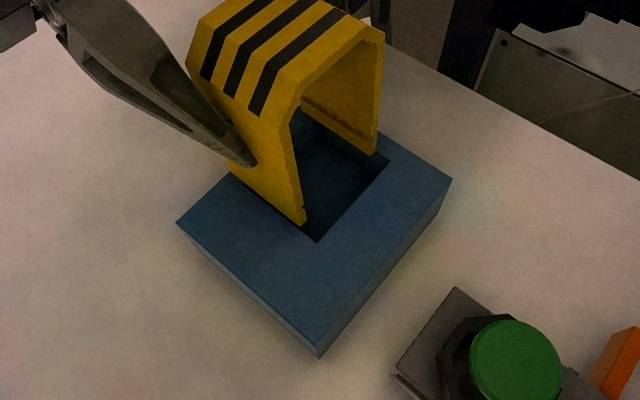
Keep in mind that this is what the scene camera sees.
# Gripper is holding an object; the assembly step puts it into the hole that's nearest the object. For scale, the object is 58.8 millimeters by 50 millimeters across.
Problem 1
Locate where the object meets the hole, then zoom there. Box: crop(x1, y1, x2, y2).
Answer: crop(90, 0, 450, 360)
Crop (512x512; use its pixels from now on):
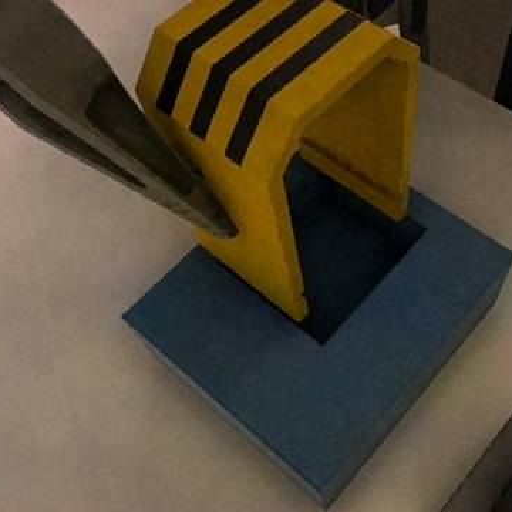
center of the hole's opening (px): (322, 245)
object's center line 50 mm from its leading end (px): (288, 136)
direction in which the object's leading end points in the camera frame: [0.06, 0.49, 0.87]
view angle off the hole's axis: 31 degrees
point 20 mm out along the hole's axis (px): (319, 216)
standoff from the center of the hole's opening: 3 mm
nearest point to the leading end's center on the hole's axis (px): (322, 241)
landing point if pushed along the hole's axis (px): (304, 233)
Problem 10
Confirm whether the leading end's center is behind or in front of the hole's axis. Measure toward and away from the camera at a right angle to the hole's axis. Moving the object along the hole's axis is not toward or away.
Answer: behind
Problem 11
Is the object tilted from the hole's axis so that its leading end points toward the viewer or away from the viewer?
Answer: toward
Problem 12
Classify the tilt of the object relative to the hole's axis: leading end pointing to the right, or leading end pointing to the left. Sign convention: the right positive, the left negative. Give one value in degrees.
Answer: 0
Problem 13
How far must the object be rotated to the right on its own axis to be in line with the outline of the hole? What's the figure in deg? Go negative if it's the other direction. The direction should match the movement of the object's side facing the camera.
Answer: 1
